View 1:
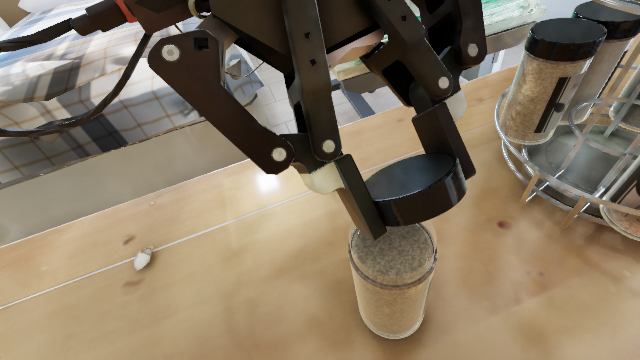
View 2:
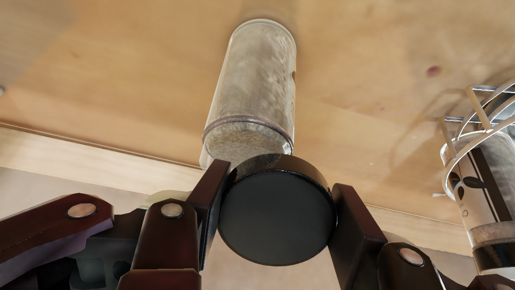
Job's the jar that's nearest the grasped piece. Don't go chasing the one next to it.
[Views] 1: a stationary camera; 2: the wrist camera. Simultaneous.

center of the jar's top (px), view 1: [391, 234]
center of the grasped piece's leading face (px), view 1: [414, 198]
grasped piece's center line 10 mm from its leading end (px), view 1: [406, 179]
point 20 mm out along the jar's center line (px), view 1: [391, 209]
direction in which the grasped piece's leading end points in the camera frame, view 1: [0.42, 0.87, 0.26]
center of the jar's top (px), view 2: [244, 169]
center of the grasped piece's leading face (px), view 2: [275, 202]
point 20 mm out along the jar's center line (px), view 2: [237, 213]
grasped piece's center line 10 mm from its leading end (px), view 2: [275, 218]
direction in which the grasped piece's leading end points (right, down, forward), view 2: [0.06, -0.40, 0.91]
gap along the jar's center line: 14.0 mm
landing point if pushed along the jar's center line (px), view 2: [277, 172]
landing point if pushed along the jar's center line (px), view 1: [412, 216]
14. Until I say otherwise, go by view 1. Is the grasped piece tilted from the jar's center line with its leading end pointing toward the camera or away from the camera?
toward
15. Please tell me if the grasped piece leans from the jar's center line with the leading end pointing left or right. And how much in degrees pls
right, 22.0°
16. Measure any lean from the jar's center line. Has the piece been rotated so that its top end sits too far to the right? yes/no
no
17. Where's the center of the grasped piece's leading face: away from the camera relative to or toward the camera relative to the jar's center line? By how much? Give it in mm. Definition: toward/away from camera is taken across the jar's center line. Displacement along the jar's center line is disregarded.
away, 11.5 mm
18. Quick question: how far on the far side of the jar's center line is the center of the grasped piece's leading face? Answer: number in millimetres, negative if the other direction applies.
+11.5
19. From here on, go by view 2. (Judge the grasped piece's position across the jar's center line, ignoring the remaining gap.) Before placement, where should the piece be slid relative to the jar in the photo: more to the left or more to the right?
It should be slid more to the left.
